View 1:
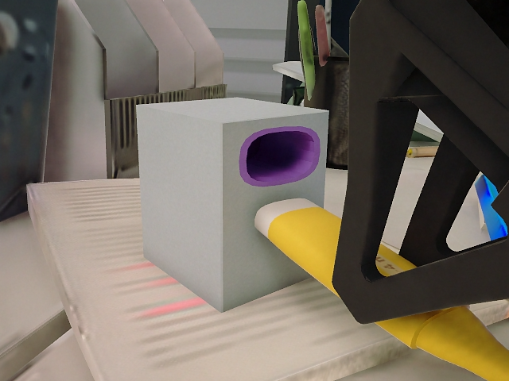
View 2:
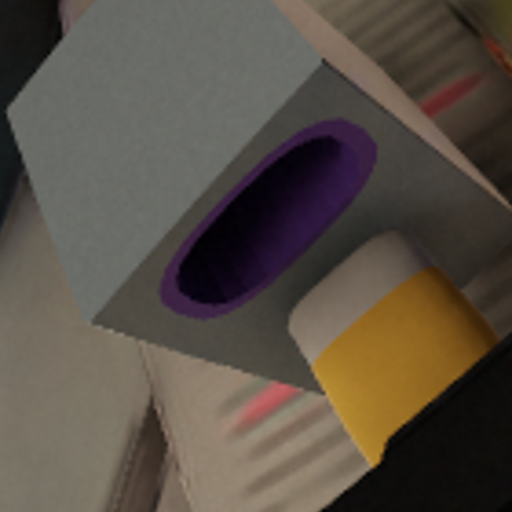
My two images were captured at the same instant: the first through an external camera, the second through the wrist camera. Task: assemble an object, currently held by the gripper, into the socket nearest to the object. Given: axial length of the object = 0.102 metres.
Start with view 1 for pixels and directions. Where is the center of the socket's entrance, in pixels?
(282, 156)
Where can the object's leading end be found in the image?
(281, 212)
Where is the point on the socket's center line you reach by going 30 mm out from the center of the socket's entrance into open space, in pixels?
(349, 173)
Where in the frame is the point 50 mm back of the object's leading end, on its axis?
(387, 287)
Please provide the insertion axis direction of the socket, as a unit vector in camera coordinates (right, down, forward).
[-0.65, -0.22, 0.73]
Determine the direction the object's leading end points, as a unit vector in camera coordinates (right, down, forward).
[-0.58, -0.40, 0.71]
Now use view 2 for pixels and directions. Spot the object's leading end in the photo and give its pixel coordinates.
(345, 275)
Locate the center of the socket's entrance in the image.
(268, 224)
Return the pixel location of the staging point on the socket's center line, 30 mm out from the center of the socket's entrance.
(371, 377)
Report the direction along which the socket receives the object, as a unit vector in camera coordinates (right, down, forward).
[-0.55, -0.61, 0.57]
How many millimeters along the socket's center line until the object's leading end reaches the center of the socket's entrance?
1.4 mm
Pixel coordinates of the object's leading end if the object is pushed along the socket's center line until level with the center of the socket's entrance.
(341, 269)
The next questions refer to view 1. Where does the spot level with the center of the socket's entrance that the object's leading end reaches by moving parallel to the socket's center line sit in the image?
(278, 211)
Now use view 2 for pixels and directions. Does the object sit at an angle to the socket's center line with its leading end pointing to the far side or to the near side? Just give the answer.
near side
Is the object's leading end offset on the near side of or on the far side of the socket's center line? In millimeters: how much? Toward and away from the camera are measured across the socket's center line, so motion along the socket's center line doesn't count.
far side, 19.6 mm
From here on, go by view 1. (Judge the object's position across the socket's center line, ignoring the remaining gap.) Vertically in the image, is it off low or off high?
Low
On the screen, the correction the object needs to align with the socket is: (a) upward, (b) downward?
(a) upward
